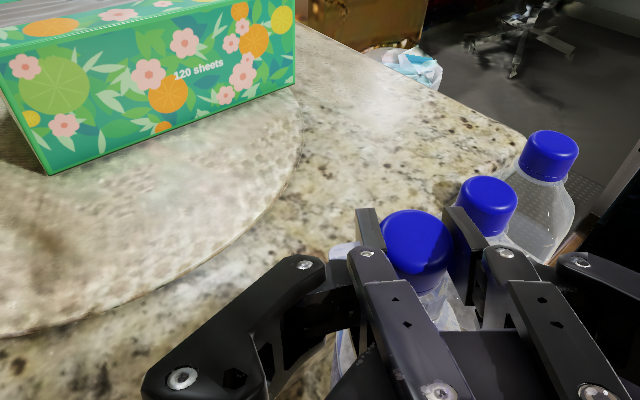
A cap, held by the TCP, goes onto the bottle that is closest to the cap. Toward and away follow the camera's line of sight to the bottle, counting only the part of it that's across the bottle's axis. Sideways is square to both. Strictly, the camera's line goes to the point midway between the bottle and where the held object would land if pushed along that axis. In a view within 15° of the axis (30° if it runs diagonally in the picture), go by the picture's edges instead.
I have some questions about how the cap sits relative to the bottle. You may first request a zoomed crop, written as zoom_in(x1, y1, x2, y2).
zoom_in(320, 170, 480, 330)
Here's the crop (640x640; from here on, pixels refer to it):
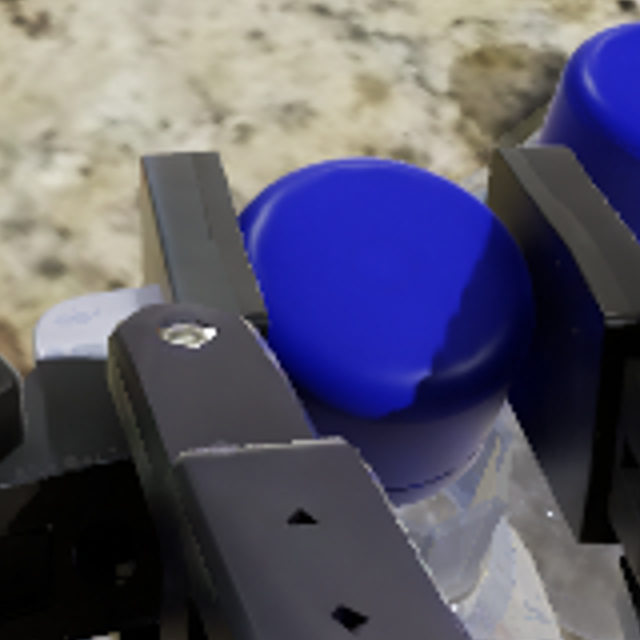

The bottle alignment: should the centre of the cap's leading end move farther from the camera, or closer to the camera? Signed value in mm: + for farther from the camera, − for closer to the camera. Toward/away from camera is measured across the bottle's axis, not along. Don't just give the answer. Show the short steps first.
Lower end at [346, 379], bottle at [405, 440]
Gap along the axis ≈ 11.6 mm
Pushed straight on, it lands at [326, 446]
Its miss has a component of 32.4 px closer to the camera
Scale that way ≈ 7.45 px/mm
Offset = 32.4 / 7.45 = 4.3 mm
Answer: +4.3

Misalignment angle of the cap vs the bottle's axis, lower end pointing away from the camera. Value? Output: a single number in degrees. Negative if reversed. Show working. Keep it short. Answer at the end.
Lower end at [346, 379]
20 mm back along its center line: [381, 267]
If it were straight, that would be at [386, 248]
The difference has a component of 18.6 px closer to the camera
At about 7.77 px/mm, that's 18.6 / 7.77 = 2.4 mm
Its rear end leans asin(2.4 / 20) = 7° that way, so its lower end points farther from the camera
Answer: +7

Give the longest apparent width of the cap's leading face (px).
296

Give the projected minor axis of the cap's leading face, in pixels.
242

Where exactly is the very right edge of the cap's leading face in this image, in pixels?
[489, 430]

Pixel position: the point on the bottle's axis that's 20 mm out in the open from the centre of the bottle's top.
[447, 321]

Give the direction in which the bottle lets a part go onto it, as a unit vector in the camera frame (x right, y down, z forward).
[-0.04, 0.72, 0.69]

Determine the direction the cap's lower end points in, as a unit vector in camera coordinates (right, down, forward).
[0.00, 0.64, 0.77]

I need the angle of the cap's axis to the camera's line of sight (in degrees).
33
